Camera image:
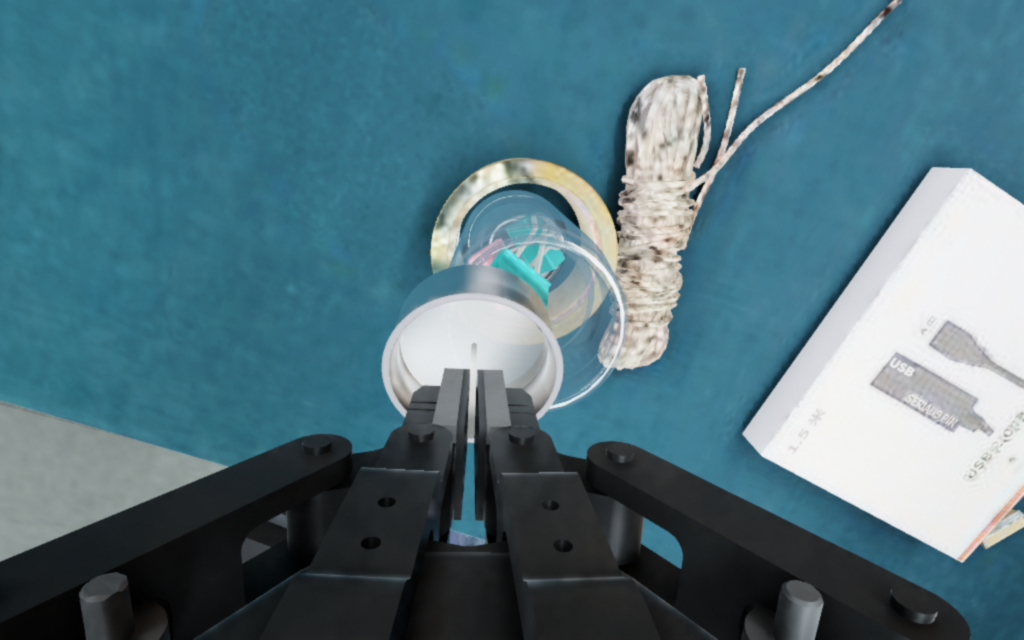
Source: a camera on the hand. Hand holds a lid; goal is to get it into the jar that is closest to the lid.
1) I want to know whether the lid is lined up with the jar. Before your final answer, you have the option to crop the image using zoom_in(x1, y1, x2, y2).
zoom_in(170, 160, 650, 640)
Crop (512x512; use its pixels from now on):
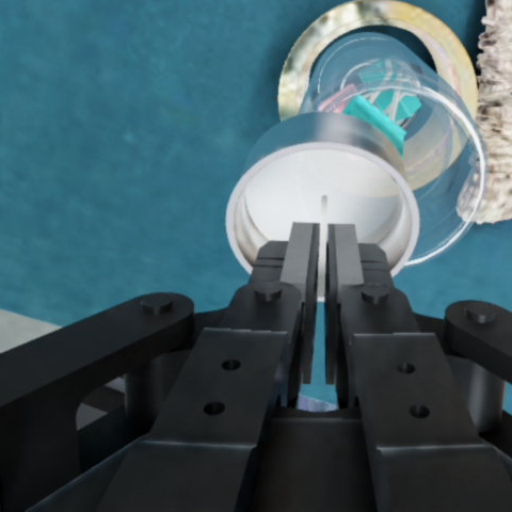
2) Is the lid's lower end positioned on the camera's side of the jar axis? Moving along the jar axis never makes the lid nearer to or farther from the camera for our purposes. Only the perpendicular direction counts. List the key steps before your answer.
Leading end at x=324, y=185, jar at x=389, y=179
Gap along the axis ≈ 8.2 mm
Pushed straight in, it lands at x=325, y=177
Its miss has a component of 6.2 px towards the camera
Scale that way ≈ 3.14 px/mm
Offset = 6.2 / 3.14 = 2.0 mm
So: Yes
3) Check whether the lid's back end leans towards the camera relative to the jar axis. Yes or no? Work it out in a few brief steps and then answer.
Leading end at x=324, y=185
30 mm back along its center line: x=322, y=247
If it were straight, that would be at x=321, y=221
The difference has a component of 28.1 px away from the camera
At about 3.77 px/mm, that's 28.1 / 3.77 = 7.5 mm
Its back end leans asin(7.5 / 30) = 14° that way, so its leading end points towards the camera
So: No
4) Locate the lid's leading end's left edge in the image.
x=243, y=190
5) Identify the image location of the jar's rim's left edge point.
x=300, y=185
